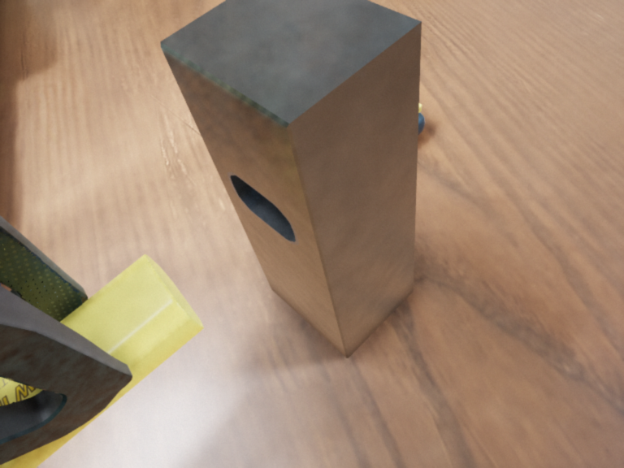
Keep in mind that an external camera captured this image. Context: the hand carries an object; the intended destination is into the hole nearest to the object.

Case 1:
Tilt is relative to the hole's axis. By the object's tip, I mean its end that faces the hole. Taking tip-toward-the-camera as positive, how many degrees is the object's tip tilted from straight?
8.3 degrees
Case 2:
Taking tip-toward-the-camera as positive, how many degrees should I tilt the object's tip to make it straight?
-8.3 degrees
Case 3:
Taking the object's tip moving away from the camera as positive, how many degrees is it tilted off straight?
-8.3°
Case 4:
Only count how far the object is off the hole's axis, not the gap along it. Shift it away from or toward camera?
Away
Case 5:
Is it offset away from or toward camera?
Toward
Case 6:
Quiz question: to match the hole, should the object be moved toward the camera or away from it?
Away from it
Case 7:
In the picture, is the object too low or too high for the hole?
It's too low in the picture.
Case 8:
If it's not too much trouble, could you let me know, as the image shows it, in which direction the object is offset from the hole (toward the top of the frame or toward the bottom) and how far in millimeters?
Toward the bottom of the frame, 1.7 mm
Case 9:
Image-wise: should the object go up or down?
Up
